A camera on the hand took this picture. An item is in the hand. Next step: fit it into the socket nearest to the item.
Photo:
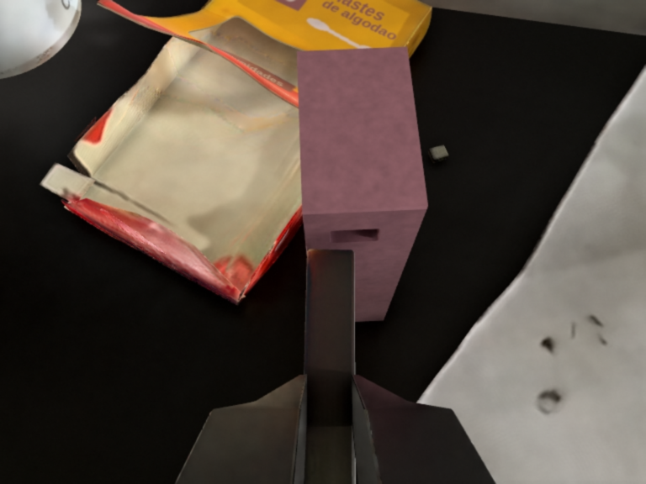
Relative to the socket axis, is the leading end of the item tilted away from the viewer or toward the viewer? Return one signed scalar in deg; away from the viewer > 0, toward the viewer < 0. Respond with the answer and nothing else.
-2

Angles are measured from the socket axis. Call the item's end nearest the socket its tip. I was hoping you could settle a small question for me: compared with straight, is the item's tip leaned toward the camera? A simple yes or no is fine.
Yes

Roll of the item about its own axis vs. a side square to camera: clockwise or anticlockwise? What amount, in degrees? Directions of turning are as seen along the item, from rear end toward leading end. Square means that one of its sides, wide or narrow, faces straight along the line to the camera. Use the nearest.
clockwise, 1 deg

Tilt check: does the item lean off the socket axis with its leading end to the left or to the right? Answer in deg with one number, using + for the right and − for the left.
4

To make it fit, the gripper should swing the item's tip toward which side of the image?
Left

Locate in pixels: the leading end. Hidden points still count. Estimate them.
(330, 252)

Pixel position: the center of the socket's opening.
(355, 236)

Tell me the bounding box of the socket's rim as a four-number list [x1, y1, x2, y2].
[329, 228, 381, 243]

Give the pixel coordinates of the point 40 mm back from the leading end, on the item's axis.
(328, 448)

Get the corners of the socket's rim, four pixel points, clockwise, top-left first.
(330, 230), (381, 228), (378, 240), (329, 243)

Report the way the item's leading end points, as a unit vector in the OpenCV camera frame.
[0.02, -0.94, 0.33]

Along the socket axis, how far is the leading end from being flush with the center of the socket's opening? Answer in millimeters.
3.7 mm

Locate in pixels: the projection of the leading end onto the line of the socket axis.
(356, 251)

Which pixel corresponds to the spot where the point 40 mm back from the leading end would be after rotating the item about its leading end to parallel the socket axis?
(341, 448)

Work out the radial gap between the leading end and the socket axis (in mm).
5.6 mm

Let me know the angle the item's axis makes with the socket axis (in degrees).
4 deg
